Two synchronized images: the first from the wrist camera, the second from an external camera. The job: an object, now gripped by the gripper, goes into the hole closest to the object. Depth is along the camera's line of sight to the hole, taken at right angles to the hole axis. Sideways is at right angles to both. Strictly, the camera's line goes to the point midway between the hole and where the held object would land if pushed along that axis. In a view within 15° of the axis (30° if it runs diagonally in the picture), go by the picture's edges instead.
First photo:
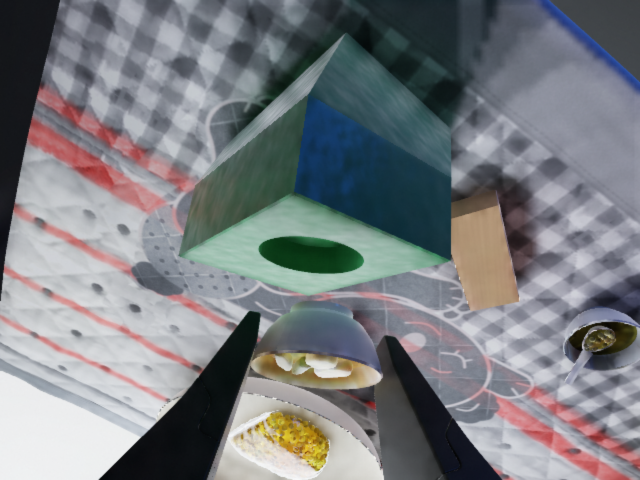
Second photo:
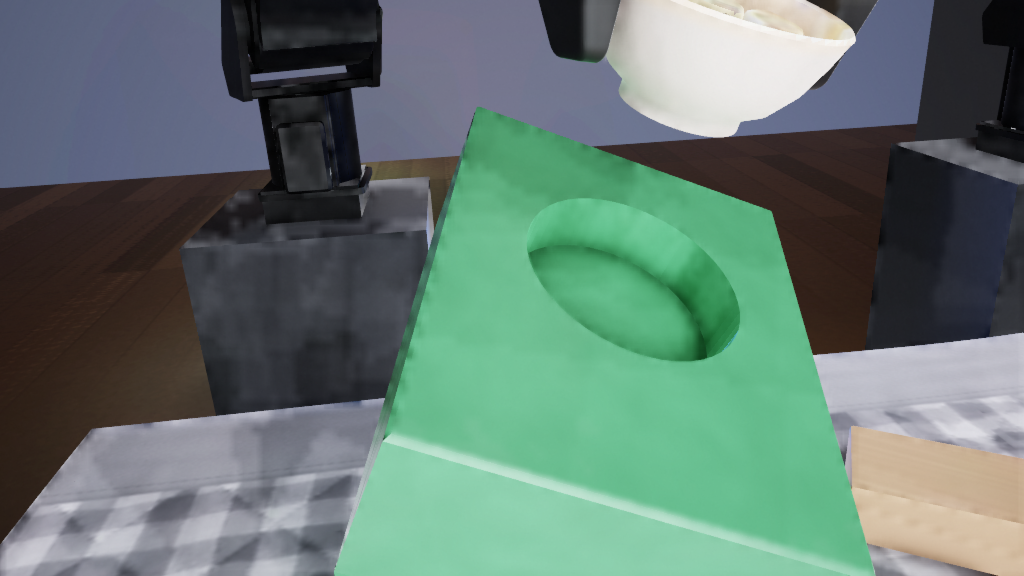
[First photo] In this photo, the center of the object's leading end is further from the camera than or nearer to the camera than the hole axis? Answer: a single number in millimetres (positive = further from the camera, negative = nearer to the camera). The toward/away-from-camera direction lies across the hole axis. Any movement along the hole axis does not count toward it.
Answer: -14
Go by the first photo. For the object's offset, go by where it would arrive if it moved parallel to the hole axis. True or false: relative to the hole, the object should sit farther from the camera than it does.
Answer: True
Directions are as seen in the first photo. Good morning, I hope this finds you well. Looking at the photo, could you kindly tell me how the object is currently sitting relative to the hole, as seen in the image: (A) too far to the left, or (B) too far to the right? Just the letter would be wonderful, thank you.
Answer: B
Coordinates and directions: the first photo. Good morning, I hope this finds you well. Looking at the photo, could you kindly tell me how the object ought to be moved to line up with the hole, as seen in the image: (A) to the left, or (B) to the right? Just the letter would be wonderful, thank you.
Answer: A
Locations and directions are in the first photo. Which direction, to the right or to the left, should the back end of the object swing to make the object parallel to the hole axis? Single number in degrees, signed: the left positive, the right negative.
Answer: 0
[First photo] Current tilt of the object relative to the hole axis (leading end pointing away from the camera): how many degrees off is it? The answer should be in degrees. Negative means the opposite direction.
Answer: 8
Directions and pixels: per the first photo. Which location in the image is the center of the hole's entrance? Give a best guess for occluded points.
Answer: (311, 256)
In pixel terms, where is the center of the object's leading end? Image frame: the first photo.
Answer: (321, 313)
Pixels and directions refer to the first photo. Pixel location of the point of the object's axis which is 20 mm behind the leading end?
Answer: (315, 372)
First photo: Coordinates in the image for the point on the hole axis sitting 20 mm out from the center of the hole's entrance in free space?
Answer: (304, 307)
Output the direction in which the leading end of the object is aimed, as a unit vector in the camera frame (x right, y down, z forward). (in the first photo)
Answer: [0.10, -0.86, 0.50]
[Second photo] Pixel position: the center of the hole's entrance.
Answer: (635, 272)
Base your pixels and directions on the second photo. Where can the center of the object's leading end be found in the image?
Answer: (677, 108)
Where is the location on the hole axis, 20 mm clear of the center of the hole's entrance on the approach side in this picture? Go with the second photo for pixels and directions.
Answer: (688, 183)
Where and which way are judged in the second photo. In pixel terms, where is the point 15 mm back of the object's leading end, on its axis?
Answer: (712, 21)
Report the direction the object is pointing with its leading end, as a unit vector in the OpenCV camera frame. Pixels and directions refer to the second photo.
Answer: [-0.26, 0.80, 0.55]
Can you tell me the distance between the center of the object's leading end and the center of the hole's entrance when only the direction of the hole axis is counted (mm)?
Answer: 25 mm
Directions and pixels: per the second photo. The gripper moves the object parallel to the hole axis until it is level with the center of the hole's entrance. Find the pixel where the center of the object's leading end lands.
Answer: (618, 217)
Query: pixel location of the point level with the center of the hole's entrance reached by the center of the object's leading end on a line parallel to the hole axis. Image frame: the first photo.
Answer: (329, 245)
